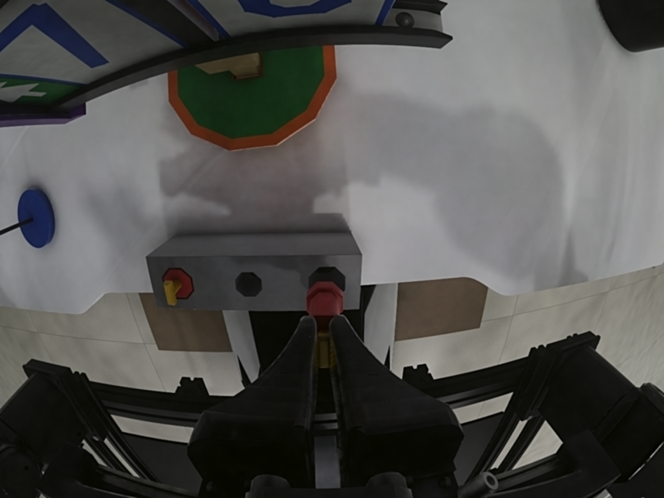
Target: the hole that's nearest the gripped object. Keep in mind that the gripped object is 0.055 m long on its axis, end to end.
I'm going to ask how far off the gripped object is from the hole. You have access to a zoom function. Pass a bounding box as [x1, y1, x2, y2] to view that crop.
[240, 210, 430, 400]
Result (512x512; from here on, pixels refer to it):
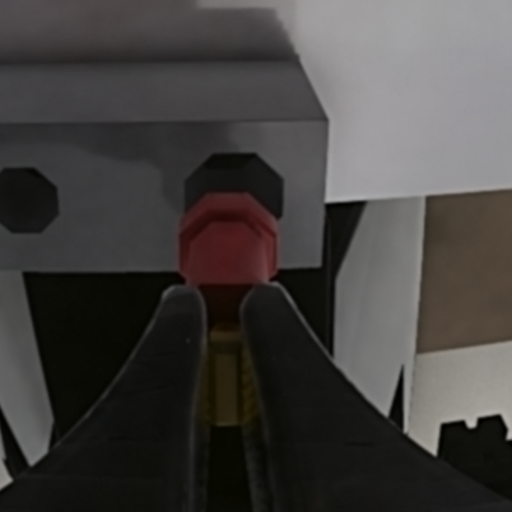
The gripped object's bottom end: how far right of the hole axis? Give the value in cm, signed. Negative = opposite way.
-0.2
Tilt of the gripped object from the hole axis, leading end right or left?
right
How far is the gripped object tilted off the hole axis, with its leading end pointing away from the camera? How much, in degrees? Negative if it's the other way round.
5
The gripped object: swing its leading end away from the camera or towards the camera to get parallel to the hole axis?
towards
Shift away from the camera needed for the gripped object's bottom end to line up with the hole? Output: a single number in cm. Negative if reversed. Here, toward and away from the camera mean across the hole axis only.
-0.2
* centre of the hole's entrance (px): [234, 198]
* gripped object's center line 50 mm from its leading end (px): [226, 371]
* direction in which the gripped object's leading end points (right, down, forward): [-0.02, -0.25, 0.97]
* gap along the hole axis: 1.3 cm
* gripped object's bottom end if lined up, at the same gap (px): [237, 226]
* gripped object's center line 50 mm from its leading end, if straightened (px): [246, 394]
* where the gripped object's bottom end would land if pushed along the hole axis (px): [224, 207]
